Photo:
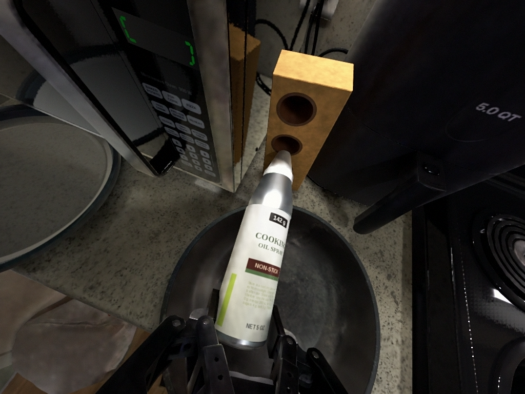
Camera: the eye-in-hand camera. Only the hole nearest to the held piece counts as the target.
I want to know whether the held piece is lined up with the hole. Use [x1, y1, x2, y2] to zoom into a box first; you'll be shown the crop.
[210, 120, 330, 240]
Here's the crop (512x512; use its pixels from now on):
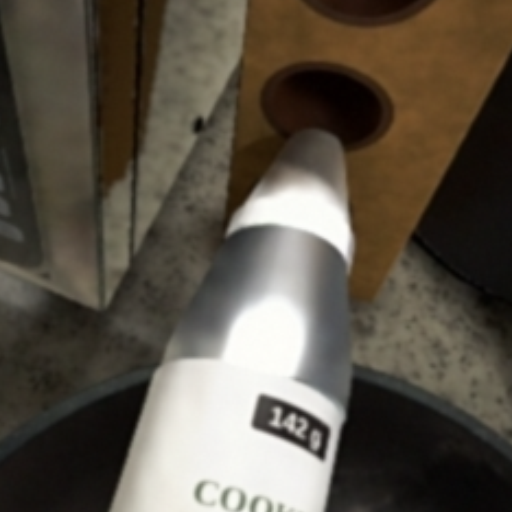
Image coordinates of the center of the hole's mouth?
(325, 109)
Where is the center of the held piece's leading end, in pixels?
(317, 143)
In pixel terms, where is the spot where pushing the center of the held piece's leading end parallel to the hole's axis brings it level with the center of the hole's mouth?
(320, 128)
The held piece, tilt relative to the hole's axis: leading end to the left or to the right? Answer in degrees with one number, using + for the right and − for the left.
1
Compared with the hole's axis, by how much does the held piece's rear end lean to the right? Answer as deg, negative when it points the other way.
-1
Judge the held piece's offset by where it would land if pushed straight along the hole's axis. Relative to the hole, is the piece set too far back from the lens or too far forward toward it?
Too far back from the lens, 9.0 mm.
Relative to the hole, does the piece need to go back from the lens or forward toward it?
Forward toward the lens, 9.0 mm.
